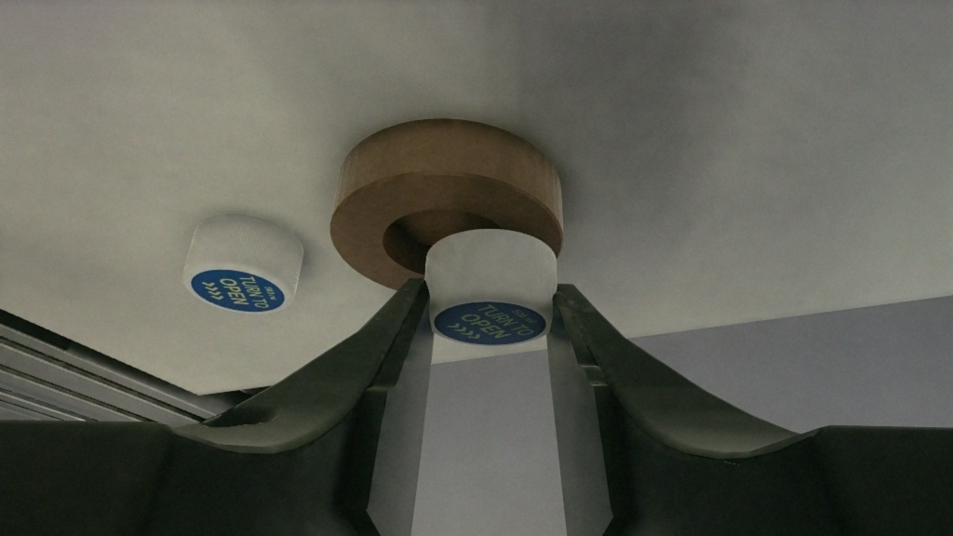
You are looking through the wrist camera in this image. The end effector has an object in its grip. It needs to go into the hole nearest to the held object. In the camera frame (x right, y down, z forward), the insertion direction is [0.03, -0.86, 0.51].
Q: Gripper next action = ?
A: Tilt the object's tail end 3° to the near side, pivoting on its leading end. Move the object 10.6 mm left and 3.4 mm to the far side. Then guide it straight in.
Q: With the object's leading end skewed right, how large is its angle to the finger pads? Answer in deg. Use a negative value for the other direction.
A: 1
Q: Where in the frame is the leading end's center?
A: (490, 261)
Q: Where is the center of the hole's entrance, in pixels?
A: (447, 246)
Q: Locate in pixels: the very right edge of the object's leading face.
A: (555, 264)
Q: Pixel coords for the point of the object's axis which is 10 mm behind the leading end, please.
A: (490, 300)
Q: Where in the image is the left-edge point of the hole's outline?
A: (382, 244)
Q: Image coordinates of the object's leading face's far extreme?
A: (487, 289)
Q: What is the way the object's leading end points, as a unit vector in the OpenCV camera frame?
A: [0.03, -0.89, 0.46]
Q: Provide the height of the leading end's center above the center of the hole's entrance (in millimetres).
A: 5.8
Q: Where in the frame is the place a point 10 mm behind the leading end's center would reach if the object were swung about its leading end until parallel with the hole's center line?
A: (490, 299)
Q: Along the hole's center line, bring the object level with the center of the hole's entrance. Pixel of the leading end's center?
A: (491, 240)
